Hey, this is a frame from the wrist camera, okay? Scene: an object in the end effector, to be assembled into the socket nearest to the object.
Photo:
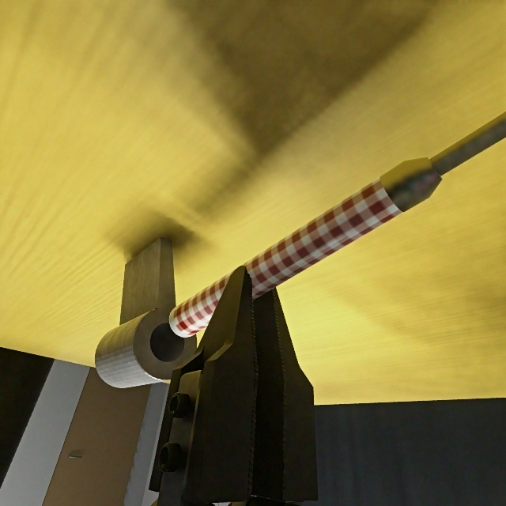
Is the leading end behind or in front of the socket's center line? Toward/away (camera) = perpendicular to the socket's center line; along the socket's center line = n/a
behind
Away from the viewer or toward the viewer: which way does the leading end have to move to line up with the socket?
toward
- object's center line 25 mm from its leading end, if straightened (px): (217, 309)
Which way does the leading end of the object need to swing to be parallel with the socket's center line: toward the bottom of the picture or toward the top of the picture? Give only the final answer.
up
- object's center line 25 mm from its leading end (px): (215, 301)
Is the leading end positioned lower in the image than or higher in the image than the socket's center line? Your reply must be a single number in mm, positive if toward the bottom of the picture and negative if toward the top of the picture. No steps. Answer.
-6
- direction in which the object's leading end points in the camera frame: [-0.66, 0.46, 0.59]
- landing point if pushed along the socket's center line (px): (167, 328)
